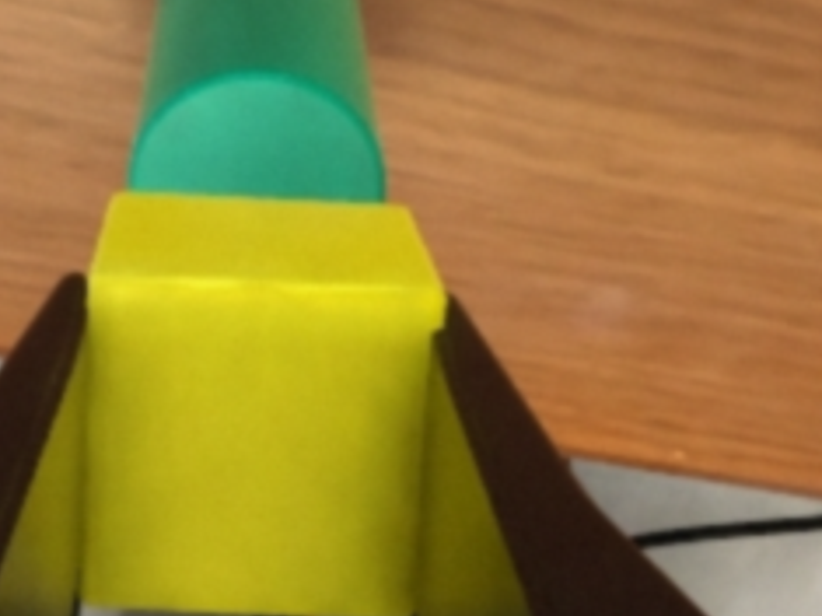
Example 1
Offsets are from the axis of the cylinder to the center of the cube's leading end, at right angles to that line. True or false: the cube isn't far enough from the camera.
False
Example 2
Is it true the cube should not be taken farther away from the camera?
Yes
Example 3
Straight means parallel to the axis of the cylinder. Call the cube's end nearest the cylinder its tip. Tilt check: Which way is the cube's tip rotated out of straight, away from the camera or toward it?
The tip is rotated 12° away from the camera.
